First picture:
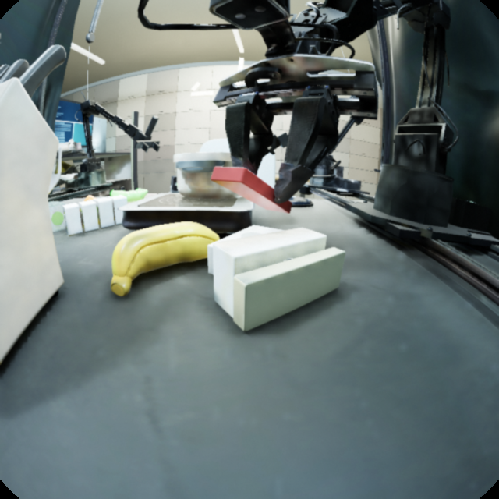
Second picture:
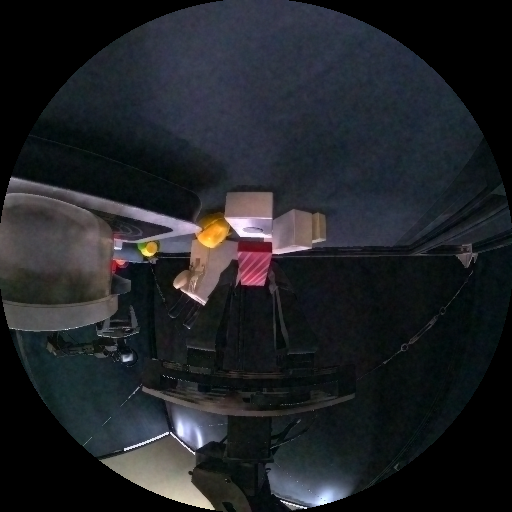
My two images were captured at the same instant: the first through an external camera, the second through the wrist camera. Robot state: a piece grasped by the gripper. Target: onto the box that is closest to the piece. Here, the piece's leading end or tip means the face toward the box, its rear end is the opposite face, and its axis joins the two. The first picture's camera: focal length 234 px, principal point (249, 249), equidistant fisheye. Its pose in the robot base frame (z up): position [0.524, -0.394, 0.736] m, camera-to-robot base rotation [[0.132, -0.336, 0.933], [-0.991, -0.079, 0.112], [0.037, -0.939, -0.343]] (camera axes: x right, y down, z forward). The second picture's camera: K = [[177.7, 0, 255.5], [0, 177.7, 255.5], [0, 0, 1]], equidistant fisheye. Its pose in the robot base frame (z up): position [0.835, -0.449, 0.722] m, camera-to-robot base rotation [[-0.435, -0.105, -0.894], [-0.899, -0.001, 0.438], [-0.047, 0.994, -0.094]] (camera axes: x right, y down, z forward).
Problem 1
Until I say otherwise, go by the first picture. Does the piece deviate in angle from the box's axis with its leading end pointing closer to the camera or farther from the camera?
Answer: Closer
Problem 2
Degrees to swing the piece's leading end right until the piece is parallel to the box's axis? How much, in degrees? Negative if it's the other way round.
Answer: 12
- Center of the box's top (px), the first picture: (253, 235)
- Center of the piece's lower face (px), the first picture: (255, 198)
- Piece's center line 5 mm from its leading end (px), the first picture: (257, 192)
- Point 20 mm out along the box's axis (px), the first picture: (254, 209)
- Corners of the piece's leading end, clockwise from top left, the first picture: (209, 179), (241, 182), (290, 213), (264, 209)
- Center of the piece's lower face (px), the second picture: (253, 263)
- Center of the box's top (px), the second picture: (252, 231)
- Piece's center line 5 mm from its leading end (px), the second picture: (253, 268)
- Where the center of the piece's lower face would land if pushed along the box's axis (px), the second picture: (255, 231)
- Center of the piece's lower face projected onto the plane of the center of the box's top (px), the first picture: (254, 237)
